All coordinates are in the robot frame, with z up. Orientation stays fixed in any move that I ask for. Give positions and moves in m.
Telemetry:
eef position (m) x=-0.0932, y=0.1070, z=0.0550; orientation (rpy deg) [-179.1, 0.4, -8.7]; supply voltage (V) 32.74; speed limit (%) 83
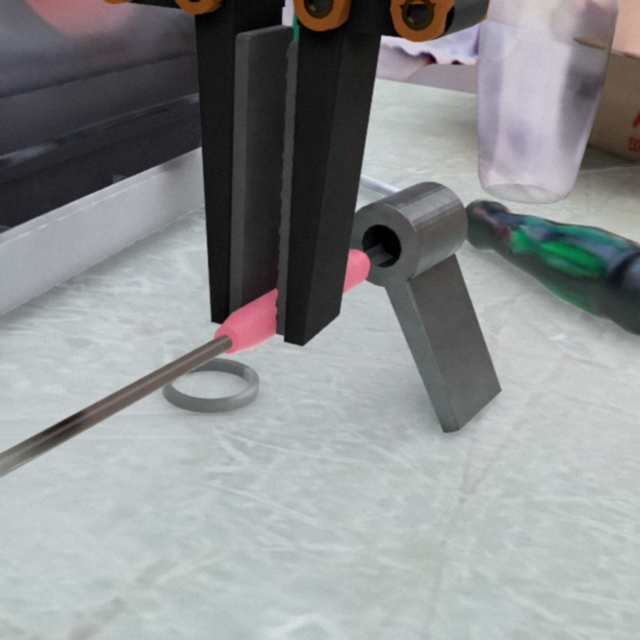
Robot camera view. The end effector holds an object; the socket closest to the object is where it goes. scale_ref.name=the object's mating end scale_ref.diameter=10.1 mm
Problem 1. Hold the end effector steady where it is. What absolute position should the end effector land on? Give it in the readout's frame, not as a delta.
x=-0.0932, y=0.1070, z=0.0550
